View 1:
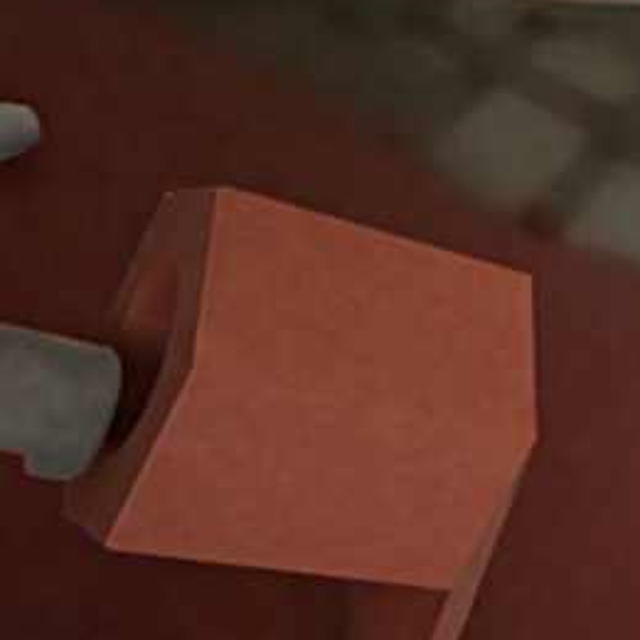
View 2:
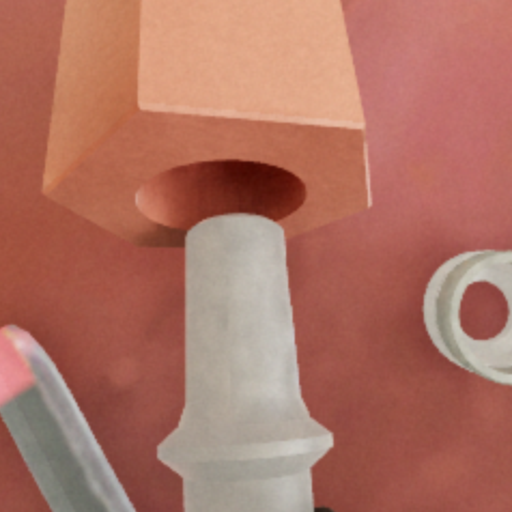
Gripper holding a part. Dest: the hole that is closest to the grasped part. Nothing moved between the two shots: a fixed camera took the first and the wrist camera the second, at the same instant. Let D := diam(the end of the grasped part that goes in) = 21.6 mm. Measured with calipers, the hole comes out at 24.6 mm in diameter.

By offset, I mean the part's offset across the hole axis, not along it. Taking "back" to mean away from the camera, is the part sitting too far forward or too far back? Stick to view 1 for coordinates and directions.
too far back
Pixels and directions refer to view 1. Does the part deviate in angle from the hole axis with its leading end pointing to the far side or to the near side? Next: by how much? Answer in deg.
1° to the far side
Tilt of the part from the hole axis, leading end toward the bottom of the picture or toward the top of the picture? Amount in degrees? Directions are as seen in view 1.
1° down
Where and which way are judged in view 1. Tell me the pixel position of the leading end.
(96, 415)
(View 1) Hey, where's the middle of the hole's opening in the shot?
(136, 353)
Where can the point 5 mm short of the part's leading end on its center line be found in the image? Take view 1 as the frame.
(52, 406)
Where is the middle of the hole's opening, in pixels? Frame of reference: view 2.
(222, 202)
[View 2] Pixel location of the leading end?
(234, 231)
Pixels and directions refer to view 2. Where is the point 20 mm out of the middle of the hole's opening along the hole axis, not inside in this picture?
(229, 344)
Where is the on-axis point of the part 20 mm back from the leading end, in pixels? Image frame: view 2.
(241, 355)
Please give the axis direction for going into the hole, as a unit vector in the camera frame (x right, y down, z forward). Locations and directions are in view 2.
[-0.07, -0.92, 0.38]
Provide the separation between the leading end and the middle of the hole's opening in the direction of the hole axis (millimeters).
1
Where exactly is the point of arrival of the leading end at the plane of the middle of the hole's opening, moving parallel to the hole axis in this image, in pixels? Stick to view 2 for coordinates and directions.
(234, 227)
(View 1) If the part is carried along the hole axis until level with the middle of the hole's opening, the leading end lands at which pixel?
(102, 416)
